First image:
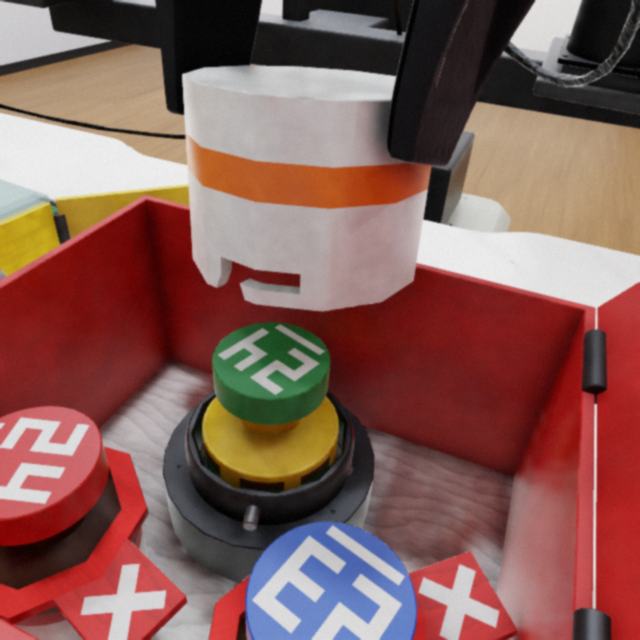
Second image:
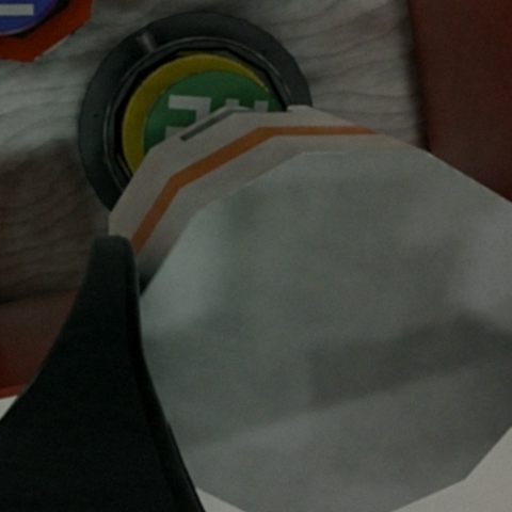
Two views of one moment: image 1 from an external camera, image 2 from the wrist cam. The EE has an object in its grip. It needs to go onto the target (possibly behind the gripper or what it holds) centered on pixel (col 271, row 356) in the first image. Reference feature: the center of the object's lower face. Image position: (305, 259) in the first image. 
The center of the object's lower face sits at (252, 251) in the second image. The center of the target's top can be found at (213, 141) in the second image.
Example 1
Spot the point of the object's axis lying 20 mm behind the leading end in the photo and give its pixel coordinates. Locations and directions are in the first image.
(308, 191)
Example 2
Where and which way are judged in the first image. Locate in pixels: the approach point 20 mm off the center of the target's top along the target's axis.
(272, 298)
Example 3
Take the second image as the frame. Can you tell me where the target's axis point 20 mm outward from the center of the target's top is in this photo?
(228, 148)
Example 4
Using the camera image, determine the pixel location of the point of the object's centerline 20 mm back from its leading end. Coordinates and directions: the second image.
(281, 285)
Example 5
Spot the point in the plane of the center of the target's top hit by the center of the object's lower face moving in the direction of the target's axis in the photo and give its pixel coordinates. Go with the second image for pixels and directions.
(236, 232)
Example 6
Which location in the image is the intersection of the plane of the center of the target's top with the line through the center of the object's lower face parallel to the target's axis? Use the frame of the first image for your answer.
(302, 313)
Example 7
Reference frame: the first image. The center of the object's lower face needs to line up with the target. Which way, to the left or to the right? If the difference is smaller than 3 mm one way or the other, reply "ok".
Left
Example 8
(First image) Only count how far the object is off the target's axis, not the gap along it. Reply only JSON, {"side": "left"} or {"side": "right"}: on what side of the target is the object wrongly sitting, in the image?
{"side": "right"}
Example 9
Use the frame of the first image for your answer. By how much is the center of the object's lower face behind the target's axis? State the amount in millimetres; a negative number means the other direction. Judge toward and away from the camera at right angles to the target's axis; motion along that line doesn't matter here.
+21
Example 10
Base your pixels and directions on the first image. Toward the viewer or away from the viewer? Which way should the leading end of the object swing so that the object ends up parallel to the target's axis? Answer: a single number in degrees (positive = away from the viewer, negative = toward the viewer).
+7
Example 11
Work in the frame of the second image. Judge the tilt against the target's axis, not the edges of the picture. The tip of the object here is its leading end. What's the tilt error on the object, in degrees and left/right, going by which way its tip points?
4° left
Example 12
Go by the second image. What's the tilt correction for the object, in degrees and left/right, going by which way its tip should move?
4° right
